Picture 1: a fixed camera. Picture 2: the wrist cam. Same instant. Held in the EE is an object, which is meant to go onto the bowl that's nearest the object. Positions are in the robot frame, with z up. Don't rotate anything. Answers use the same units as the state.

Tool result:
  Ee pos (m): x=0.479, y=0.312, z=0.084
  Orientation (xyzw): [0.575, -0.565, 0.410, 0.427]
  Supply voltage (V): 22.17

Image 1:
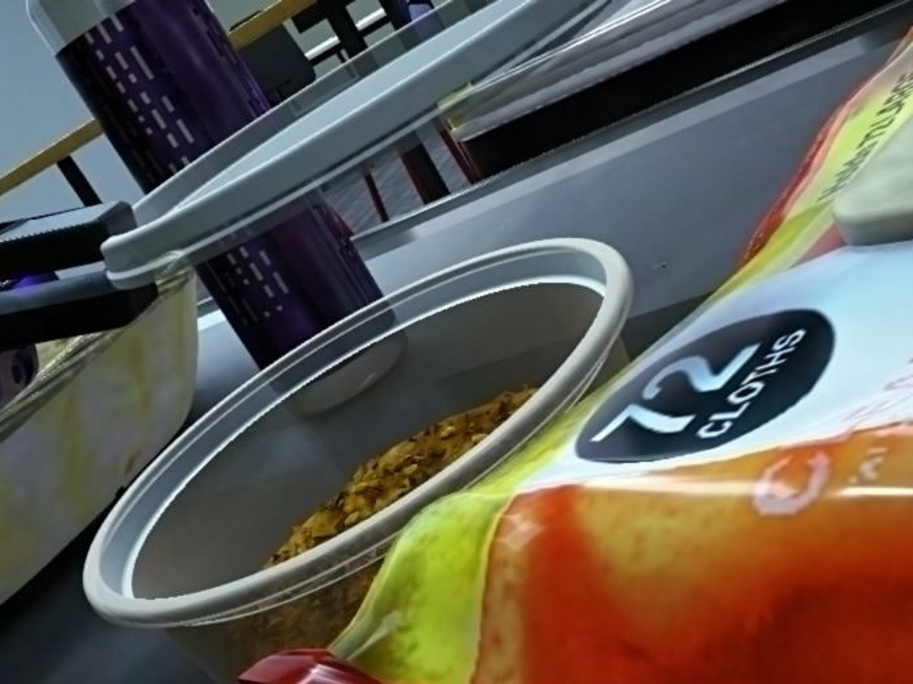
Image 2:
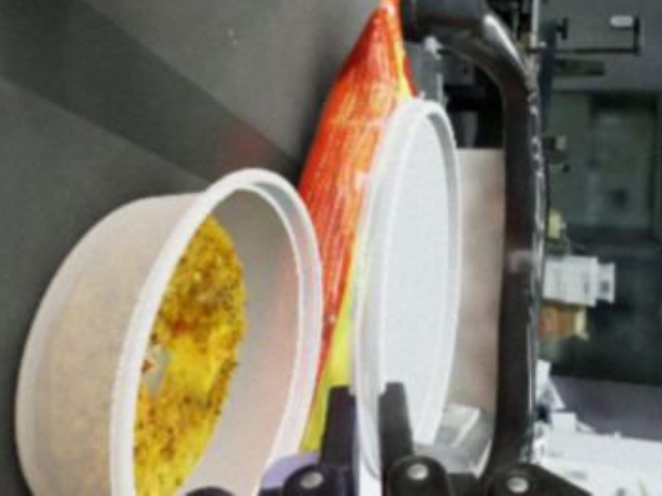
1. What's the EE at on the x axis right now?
0.479
